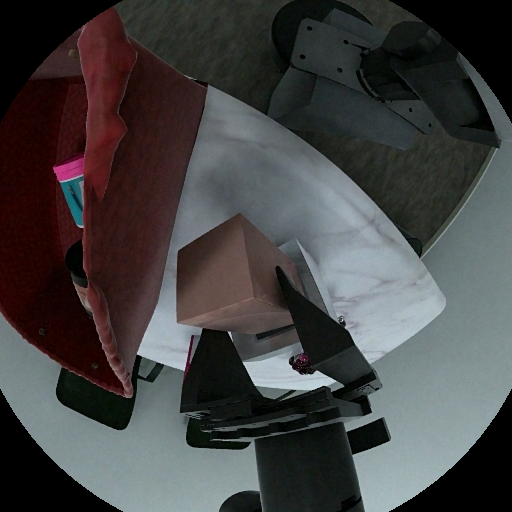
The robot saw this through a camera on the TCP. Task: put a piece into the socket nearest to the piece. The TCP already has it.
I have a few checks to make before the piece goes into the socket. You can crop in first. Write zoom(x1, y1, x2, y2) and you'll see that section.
zoom(140, 190, 350, 400)
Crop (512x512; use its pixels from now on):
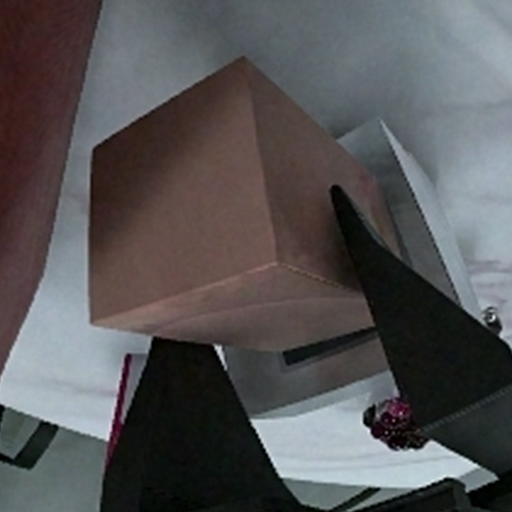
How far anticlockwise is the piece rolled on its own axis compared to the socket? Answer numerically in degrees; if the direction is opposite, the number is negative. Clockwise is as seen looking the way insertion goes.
-6
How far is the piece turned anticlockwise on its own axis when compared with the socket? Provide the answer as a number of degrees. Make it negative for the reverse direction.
-6
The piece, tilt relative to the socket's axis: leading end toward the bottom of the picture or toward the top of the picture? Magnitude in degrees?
Up, 1 degree
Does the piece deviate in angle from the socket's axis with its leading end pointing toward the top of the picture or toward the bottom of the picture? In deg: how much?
Up, 1 degree
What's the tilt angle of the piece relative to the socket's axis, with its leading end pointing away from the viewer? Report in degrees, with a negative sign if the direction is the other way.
1
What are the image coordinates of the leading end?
[330, 268]
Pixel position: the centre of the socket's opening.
[330, 276]
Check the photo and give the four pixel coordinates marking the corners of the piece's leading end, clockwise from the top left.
[259, 230], [380, 181], [416, 313], [279, 352]
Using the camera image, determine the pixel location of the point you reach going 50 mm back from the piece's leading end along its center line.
[263, 239]
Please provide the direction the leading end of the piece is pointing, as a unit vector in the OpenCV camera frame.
[0.51, 0.37, 0.77]
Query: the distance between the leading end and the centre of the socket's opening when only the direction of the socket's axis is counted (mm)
2 mm
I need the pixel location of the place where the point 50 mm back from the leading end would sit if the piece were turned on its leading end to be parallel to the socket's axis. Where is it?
[262, 235]
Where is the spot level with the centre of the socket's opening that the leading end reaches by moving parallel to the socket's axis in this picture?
[333, 269]
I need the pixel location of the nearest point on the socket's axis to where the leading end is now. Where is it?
[328, 275]
